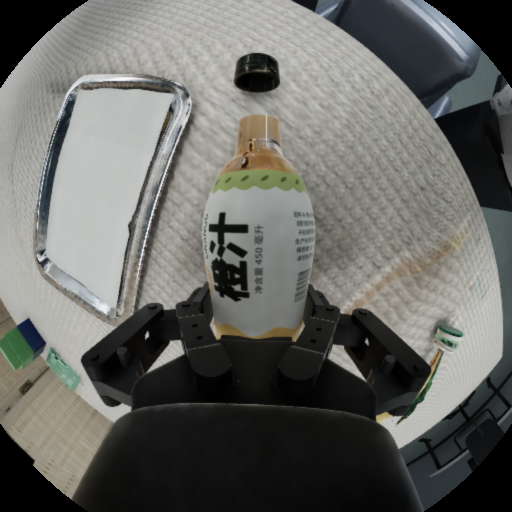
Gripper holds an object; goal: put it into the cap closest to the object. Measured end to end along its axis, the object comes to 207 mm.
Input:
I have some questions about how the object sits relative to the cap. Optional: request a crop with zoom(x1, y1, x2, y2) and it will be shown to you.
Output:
zoom(100, 10, 370, 280)
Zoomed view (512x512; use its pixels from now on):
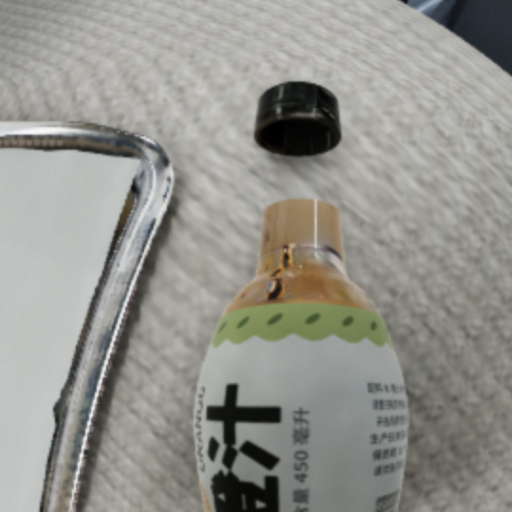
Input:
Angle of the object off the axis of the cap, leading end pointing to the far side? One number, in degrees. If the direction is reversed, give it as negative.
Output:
4
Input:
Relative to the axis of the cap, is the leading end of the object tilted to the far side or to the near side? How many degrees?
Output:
far side, 4 deg
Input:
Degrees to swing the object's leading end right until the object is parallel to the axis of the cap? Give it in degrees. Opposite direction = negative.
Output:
1
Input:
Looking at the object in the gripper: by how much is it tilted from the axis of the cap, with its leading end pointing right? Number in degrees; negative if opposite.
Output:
-1
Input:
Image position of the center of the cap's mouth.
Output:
(297, 138)
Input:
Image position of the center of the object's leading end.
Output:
(301, 214)
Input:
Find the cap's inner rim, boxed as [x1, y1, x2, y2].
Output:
[257, 118, 336, 155]
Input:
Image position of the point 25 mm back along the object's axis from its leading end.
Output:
(301, 281)
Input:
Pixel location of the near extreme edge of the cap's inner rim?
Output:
(297, 118)
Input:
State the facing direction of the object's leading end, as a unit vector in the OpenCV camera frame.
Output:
[0.00, -0.98, -0.19]
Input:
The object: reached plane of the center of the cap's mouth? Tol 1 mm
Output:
no
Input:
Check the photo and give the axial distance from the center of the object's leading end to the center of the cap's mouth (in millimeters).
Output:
34 mm
